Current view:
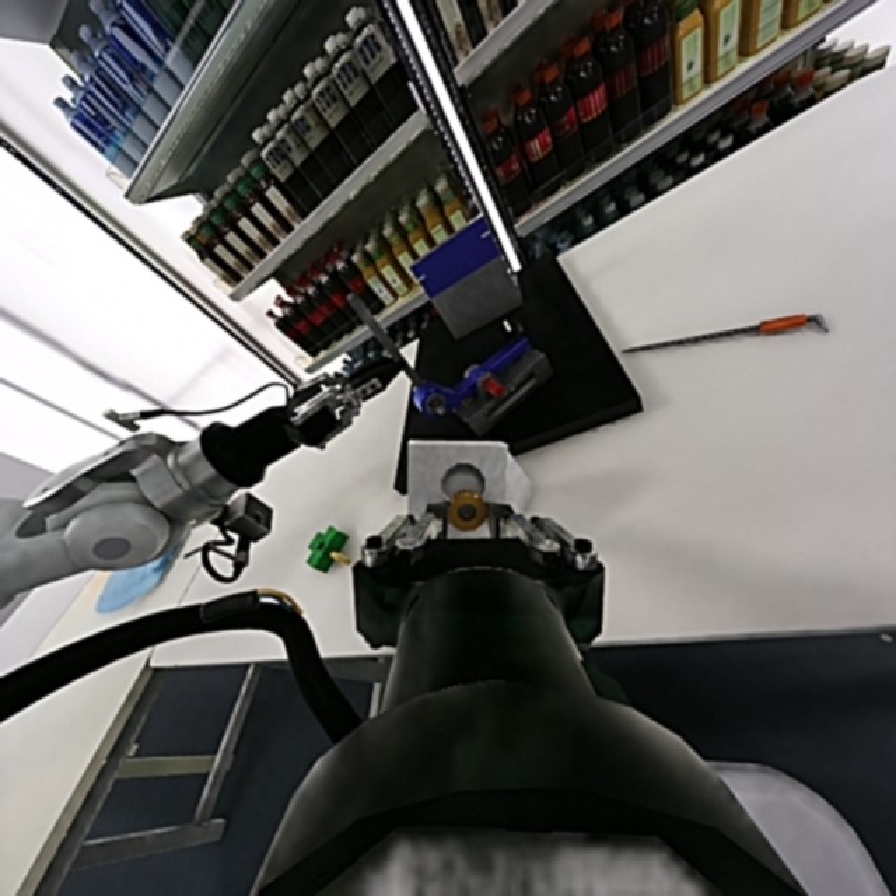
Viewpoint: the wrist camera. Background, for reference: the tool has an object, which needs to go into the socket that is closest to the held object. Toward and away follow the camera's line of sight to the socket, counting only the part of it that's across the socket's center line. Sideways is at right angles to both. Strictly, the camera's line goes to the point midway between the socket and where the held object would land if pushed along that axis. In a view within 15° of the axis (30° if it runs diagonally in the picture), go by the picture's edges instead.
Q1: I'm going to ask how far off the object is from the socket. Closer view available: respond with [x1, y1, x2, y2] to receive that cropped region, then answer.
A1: [390, 440, 530, 580]
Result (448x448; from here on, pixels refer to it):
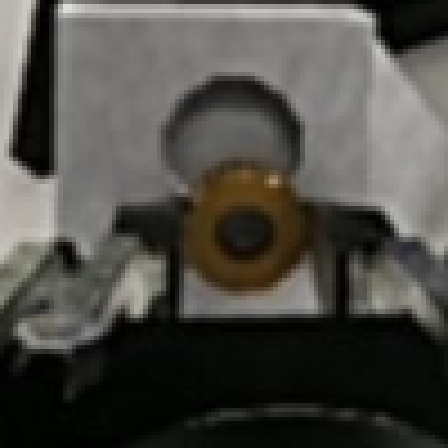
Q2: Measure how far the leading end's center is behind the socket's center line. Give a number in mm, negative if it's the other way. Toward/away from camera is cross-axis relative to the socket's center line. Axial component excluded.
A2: 15.2
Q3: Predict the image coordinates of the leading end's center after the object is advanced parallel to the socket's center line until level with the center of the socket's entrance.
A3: [239, 208]
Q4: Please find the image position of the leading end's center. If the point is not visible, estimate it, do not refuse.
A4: [242, 216]
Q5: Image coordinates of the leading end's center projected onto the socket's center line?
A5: [235, 152]
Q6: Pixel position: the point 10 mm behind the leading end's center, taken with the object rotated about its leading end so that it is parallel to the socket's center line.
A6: [247, 231]
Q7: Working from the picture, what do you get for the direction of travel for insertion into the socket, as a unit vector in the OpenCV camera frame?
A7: [-0.06, -0.13, 0.99]
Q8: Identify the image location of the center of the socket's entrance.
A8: [232, 145]
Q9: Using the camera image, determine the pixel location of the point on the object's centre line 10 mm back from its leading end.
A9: [244, 231]
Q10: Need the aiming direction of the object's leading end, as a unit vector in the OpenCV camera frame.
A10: [0.02, -0.13, 0.99]
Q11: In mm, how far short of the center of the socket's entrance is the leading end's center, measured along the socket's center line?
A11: Can't tell exactly from this far: probably 0 to 16 mm. A closer look would help.
